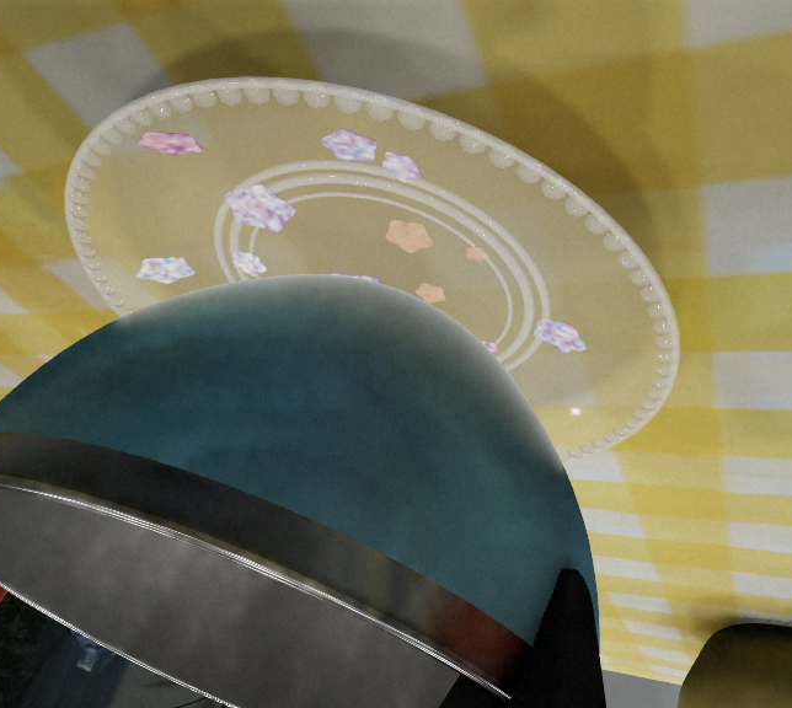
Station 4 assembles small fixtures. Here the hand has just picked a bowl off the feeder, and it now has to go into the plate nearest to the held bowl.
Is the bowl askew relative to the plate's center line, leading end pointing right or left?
Right
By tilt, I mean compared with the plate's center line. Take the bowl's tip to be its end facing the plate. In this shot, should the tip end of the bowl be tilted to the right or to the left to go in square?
It should be tilted to the left.
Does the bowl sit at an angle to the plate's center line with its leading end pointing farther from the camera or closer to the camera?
Farther
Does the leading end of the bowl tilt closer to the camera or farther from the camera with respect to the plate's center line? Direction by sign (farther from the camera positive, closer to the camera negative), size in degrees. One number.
6
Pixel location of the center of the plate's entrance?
(362, 341)
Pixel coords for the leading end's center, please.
(377, 378)
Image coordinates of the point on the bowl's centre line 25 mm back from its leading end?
(337, 466)
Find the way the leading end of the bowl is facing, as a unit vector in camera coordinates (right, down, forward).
[0.32, -0.74, 0.59]
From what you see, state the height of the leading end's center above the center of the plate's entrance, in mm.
7.4
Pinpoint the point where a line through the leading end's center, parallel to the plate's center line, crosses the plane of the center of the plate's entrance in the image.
(385, 353)
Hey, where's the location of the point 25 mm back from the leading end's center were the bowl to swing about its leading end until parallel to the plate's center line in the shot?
(346, 474)
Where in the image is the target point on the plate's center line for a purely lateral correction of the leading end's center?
(353, 366)
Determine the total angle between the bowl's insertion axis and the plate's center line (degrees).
8
